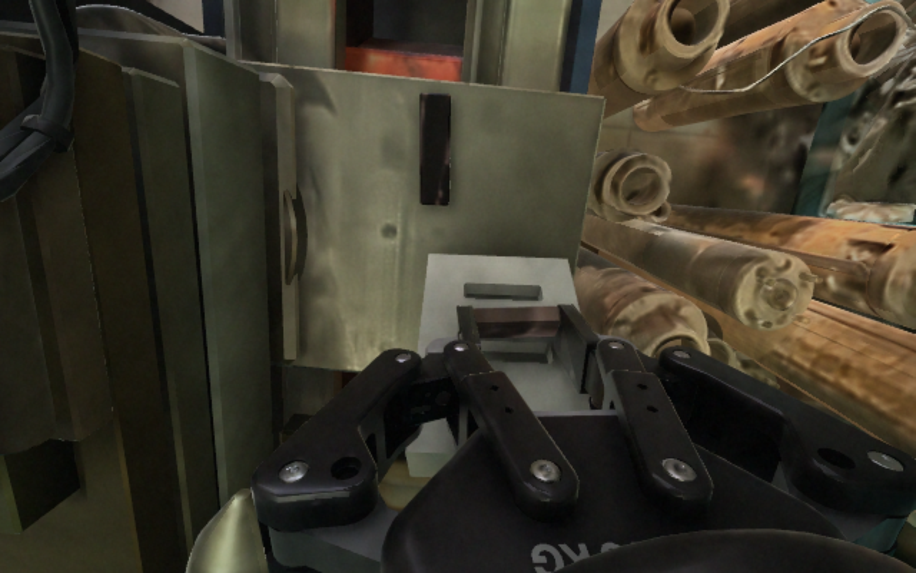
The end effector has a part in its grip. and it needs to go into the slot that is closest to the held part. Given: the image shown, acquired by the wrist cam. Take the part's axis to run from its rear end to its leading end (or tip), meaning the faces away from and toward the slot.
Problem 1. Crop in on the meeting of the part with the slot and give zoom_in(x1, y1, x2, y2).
zoom_in(410, 250, 600, 440)
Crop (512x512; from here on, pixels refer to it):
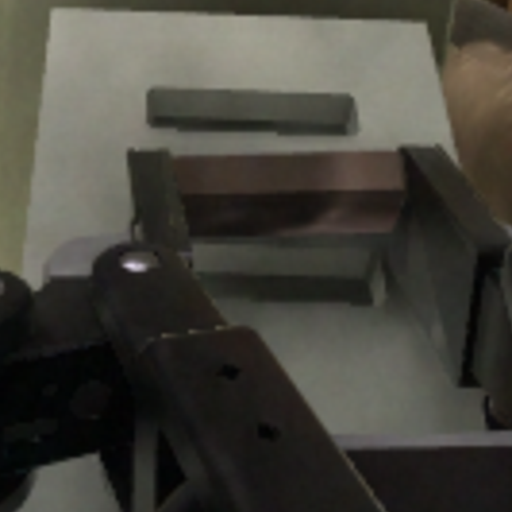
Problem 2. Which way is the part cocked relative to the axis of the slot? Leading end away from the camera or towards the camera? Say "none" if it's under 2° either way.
away
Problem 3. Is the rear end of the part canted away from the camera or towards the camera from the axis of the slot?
towards
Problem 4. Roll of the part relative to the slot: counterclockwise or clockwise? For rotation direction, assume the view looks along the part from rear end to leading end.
counterclockwise
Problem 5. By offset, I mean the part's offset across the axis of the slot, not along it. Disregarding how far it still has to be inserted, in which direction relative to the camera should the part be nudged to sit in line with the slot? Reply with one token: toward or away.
toward
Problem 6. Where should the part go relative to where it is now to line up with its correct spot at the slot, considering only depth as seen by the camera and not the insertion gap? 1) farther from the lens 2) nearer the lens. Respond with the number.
2
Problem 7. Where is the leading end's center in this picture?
(278, 214)
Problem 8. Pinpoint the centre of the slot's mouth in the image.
(263, 273)
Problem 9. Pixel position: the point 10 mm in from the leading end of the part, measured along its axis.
(286, 185)
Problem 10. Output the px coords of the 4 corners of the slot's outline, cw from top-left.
(143, 241), (379, 250), (388, 305), (141, 296)
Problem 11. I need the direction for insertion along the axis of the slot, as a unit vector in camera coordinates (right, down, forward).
[-0.02, 0.68, 0.73]
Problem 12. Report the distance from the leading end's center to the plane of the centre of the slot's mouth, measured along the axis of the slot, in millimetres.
5.9
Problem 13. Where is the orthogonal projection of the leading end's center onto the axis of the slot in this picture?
(267, 252)
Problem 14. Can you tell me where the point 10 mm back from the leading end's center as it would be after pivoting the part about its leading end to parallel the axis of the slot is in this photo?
(286, 176)
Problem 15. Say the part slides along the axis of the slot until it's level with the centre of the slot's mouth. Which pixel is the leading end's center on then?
(274, 234)
